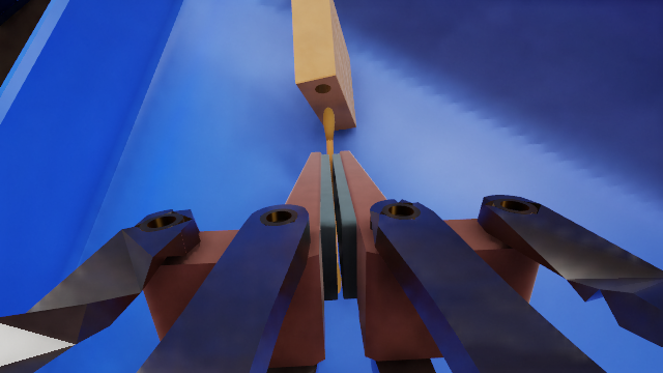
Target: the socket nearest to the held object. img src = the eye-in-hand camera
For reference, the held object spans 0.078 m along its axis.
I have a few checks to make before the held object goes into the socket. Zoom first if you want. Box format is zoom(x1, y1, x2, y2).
zoom(280, 80, 390, 190)
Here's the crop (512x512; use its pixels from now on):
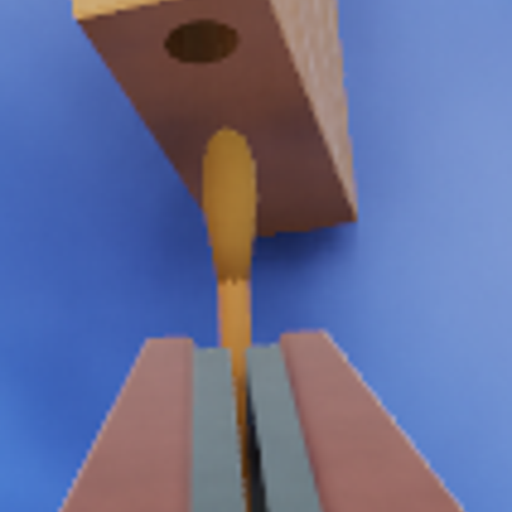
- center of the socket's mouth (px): [202, 42]
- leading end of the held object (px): [226, 130]
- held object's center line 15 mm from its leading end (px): [234, 300]
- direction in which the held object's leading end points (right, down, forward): [-0.04, -1.00, -0.04]
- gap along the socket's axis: 3 mm
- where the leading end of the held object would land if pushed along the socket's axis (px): [224, 97]
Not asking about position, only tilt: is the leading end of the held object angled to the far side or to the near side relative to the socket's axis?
near side
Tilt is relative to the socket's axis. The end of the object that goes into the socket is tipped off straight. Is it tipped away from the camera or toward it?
toward
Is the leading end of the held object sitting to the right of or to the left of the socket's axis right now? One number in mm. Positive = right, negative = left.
2
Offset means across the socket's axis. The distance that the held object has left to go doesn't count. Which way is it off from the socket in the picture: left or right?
Right
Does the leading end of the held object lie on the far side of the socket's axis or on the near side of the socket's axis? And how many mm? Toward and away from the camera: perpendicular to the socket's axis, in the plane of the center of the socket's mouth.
far side, 9 mm
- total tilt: 15°
